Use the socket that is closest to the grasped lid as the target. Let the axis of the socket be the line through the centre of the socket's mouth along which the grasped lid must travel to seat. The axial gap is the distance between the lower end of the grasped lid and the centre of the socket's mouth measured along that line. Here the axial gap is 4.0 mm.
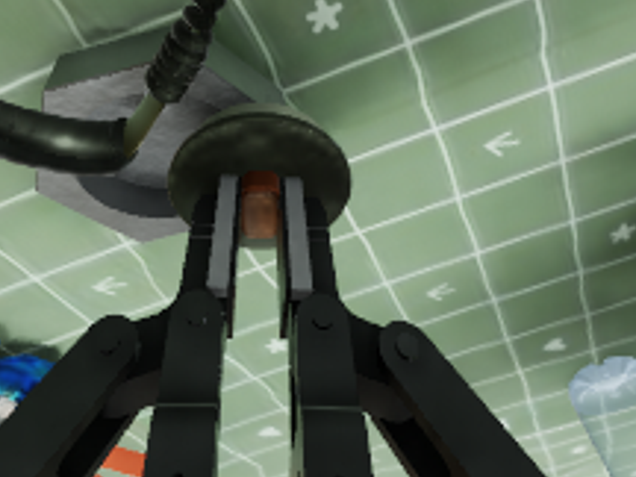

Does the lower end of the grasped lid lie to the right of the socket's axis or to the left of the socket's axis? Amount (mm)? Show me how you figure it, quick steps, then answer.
Leading end at [260, 157], socket at [160, 160]
Gap along the axis ≈ 4.0 mm
Pushed straight in, it lands at [259, 149]
Its miss has a component of 98.6 px right
Scale that way ≈ 2.89 px/mm
Offset = 98.6 / 2.89 = 34.1 mm
=> right, 34.1 mm
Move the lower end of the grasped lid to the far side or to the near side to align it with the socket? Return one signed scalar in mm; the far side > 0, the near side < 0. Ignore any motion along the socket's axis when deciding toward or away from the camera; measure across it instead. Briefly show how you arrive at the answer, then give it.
Leading end at [260, 157], socket at [160, 160]
Gap along the axis ≈ 4.0 mm
Pushed straight in, it lands at [259, 149]
Its miss has a component of 9.3 px to the near side
Scale that way ≈ 2.08 px/mm
Offset = 9.3 / 2.08 = 4.5 mm
=> 4.5
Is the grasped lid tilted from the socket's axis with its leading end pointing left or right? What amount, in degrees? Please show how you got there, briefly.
Leading end at [260, 157]
20 mm back along its center line: [259, 206]
If it were straight, that would be at [265, 206]
The difference has a component of 5.8 px left
At about 3.24 px/mm, that's 5.8 / 3.24 = 1.8 mm
Its back end leans asin(1.8 / 20) = 5° that way, so its leading end points right
=> right, 5 deg
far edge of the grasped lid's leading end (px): [256, 207]
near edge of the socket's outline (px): [156, 92]
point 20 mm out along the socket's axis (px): [154, 209]
